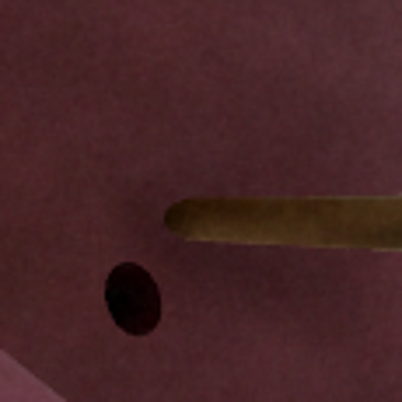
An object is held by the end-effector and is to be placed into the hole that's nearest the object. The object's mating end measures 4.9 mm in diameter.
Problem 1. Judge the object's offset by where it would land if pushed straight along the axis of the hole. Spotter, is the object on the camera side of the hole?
No
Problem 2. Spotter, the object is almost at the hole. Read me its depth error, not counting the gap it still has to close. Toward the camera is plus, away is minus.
-6.8 mm
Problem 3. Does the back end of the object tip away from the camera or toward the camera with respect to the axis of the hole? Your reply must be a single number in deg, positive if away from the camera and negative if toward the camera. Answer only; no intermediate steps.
-5
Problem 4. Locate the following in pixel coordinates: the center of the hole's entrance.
(133, 299)
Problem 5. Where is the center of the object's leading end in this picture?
(174, 218)
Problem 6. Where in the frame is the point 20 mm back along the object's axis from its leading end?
(341, 222)
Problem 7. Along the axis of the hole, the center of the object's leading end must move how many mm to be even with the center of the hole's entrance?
1.7 mm
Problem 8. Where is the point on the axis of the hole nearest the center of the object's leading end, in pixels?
(147, 294)
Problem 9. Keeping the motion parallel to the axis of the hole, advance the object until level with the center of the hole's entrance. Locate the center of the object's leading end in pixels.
(161, 223)
